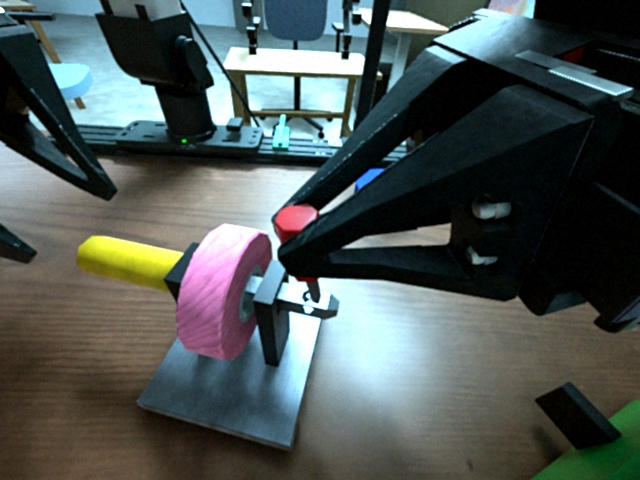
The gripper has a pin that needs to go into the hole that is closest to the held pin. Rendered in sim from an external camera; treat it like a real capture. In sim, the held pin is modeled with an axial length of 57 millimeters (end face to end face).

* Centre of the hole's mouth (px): (310, 296)
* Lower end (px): (317, 302)
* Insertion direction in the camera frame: [-0.07, 0.71, 0.70]
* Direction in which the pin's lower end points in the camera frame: [0.12, 0.69, 0.72]
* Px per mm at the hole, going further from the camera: 1.6
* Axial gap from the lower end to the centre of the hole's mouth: 7.8 mm
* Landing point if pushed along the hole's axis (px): (316, 310)
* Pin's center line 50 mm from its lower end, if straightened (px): (325, 227)

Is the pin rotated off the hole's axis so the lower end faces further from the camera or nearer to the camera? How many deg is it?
Further, 2.1 degrees

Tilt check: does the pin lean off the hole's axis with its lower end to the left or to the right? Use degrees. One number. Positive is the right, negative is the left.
10.6

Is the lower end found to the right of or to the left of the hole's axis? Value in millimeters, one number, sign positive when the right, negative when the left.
3.9

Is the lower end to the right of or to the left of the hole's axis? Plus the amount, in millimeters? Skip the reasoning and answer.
Right, 3.9 mm

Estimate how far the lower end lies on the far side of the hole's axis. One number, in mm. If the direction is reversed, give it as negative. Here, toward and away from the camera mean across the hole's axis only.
-8.0

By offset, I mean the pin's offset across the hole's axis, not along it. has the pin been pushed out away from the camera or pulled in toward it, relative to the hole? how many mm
pulled in toward the camera, 8.0 mm
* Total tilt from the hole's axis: 10.8 degrees
